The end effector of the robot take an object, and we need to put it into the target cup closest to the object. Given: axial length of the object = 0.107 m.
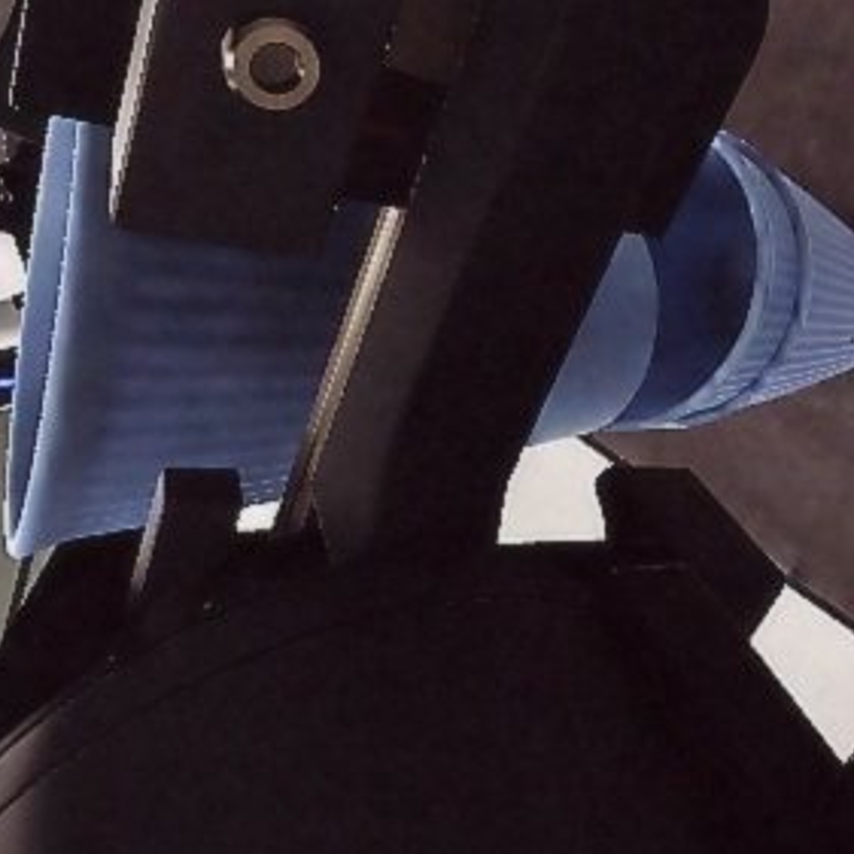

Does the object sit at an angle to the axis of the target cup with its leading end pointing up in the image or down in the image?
up
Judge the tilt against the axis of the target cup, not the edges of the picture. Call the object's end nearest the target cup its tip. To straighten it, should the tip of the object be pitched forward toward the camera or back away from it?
The tip should be pitched back away from the camera.
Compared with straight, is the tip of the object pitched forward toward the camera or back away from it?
The tip is pitched forward toward the camera.
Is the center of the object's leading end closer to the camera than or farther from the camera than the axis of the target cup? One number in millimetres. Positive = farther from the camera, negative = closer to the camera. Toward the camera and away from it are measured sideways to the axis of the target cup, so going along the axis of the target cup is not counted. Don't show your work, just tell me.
-4.2
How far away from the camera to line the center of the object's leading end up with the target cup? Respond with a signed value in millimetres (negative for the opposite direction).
+4.2
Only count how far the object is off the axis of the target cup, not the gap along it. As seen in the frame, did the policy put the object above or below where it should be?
Below
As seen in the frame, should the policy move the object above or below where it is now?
Above
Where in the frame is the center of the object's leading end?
(570, 310)
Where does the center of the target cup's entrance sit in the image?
(608, 262)
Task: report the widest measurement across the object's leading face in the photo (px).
243 px
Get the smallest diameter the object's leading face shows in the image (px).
160 px
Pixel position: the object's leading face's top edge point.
(583, 191)
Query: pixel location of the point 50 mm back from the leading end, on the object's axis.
(374, 295)
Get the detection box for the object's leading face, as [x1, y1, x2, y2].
[500, 192, 661, 433]
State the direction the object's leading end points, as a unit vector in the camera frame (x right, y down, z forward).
[0.84, 0.11, 0.54]
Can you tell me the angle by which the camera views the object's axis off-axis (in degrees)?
49.4°
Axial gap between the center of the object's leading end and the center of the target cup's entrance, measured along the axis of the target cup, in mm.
18.0 mm
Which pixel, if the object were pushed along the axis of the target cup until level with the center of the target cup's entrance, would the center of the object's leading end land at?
(615, 315)
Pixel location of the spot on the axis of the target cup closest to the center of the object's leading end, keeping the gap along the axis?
(563, 254)
